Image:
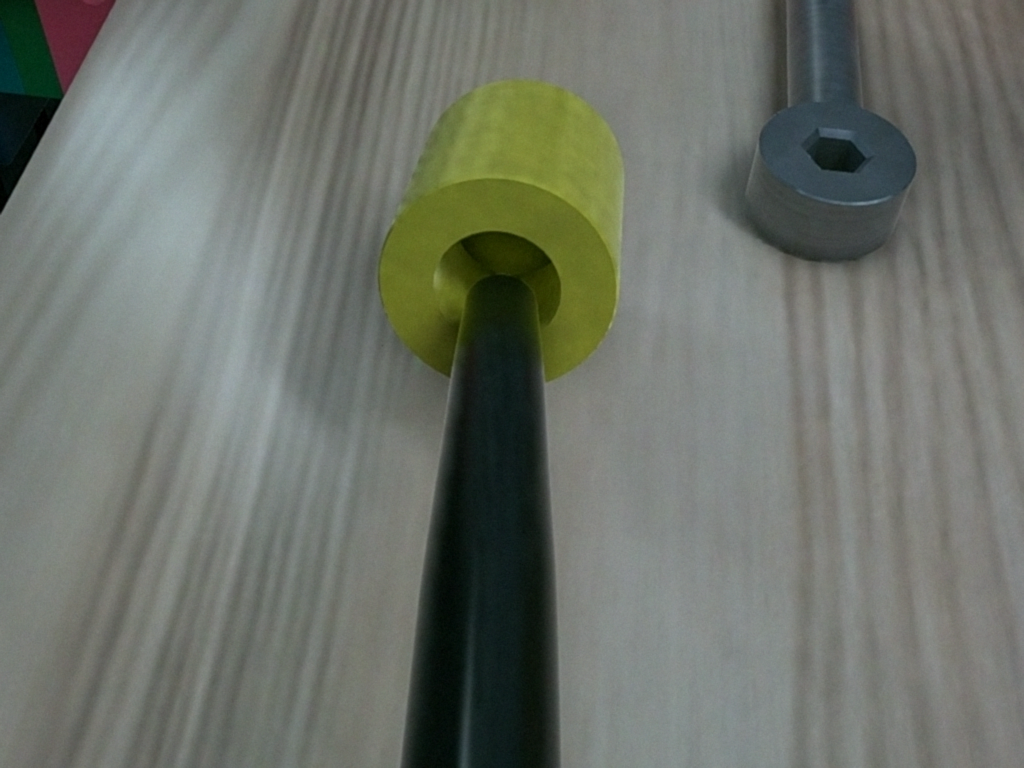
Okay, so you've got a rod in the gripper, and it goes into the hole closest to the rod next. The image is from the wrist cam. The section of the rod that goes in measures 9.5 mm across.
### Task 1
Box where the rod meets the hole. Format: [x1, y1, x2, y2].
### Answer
[370, 150, 710, 490]
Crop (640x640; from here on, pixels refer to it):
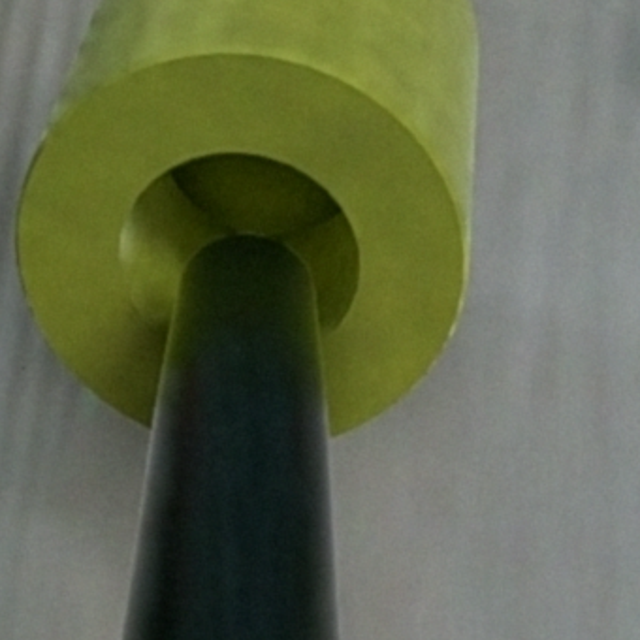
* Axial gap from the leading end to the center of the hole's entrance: 0.04 cm
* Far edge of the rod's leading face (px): (234, 328)

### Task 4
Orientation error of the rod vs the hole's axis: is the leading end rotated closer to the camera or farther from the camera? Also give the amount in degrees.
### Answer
3 degrees closer

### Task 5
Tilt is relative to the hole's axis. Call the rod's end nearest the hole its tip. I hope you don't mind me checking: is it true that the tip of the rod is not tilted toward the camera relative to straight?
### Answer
No

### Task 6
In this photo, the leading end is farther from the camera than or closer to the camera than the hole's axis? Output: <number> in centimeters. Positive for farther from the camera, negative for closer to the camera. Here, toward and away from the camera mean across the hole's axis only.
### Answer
0.05
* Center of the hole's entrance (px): (239, 262)
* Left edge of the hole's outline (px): (120, 235)
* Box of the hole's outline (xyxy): [119, 153, 359, 365]

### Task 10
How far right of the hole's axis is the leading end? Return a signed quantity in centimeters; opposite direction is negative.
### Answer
0.06

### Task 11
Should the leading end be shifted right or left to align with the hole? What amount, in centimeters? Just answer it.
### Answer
0.06 cm left
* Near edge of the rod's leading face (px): (259, 220)
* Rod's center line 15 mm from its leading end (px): (240, 423)
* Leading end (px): (247, 274)
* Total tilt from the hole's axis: 6 degrees
